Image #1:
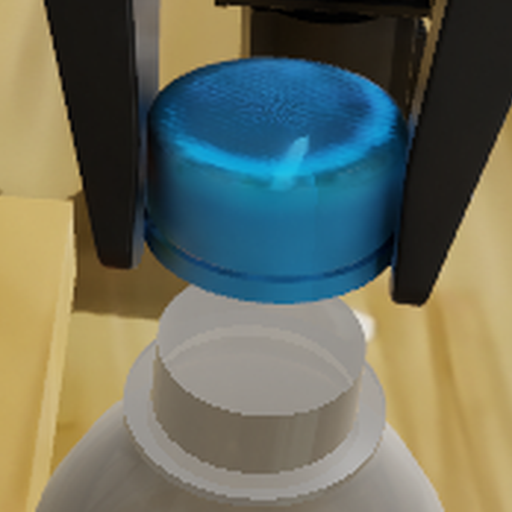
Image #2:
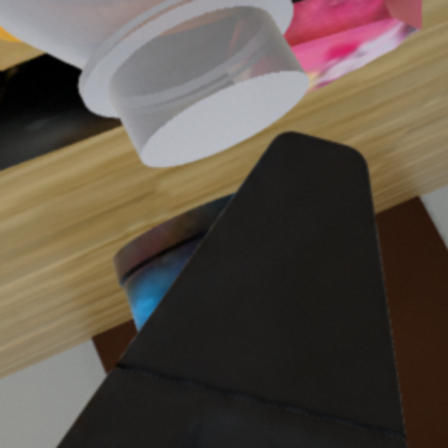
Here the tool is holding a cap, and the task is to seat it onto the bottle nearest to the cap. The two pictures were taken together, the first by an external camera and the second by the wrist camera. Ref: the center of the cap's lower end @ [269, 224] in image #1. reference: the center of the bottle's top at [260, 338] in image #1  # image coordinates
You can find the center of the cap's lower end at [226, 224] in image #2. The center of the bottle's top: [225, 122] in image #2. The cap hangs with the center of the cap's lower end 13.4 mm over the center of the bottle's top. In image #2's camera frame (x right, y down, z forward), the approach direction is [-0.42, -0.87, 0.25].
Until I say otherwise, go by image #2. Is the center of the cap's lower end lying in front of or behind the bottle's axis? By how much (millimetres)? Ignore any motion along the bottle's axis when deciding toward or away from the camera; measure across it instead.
In front, 1.8 mm
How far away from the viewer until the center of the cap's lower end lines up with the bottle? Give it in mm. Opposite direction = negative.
1.8
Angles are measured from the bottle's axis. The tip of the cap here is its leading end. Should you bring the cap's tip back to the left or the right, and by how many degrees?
The left, 5°
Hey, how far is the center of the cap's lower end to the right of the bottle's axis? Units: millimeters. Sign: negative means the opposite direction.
-6.0
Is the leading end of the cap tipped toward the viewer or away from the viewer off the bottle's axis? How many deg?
Away, 1°
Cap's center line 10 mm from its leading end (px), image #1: [272, 156]
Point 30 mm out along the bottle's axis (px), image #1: [270, 147]
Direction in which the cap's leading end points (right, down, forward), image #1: [0.02, 0.89, 0.46]
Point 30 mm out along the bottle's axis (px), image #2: [322, 319]
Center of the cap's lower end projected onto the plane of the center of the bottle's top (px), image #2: [184, 137]
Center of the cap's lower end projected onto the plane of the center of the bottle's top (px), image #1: [265, 304]
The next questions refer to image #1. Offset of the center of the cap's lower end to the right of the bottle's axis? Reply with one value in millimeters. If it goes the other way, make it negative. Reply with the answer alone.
0.3
